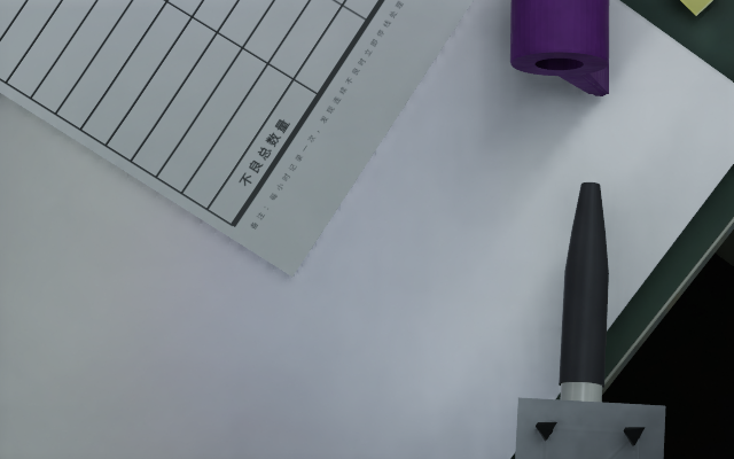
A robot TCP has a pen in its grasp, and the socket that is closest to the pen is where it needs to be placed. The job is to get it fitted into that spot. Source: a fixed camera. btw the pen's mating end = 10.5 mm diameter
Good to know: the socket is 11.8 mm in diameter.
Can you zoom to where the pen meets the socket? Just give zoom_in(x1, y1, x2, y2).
zoom_in(370, 10, 730, 370)
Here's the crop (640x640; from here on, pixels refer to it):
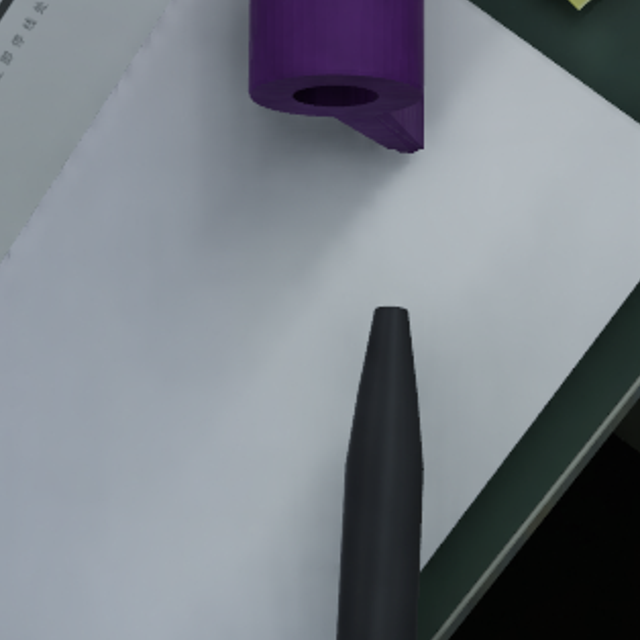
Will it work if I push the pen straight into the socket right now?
Not yet. Tilt the pen's tail end 2 deg right and 3 deg to the far side, pivoting on its leading end. Move the pen 7.8 mm left and 3.3 mm to the far side. Then push it straight in.
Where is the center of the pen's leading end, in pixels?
[391, 308]
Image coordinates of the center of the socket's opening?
[335, 96]
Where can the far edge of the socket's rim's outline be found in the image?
[335, 106]
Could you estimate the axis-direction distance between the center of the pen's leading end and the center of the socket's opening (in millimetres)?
30.2 mm
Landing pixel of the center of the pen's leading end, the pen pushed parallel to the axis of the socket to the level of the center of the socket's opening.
[392, 90]
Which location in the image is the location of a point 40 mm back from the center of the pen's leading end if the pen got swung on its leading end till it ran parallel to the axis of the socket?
[389, 603]
